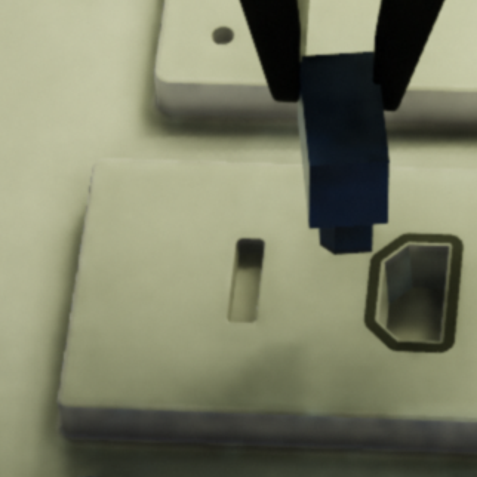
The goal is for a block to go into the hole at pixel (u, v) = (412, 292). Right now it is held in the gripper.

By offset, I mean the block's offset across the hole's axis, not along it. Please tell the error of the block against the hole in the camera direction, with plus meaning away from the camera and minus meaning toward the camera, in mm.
+1.8 mm
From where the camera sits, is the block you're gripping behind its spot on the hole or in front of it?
Behind
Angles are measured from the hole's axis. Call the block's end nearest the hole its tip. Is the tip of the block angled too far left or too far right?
Too far left
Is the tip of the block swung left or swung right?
It's swung left.
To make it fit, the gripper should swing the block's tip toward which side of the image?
Right
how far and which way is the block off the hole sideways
9.8 mm left
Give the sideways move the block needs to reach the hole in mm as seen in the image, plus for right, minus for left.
+9.8 mm
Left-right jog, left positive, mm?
-9.8 mm
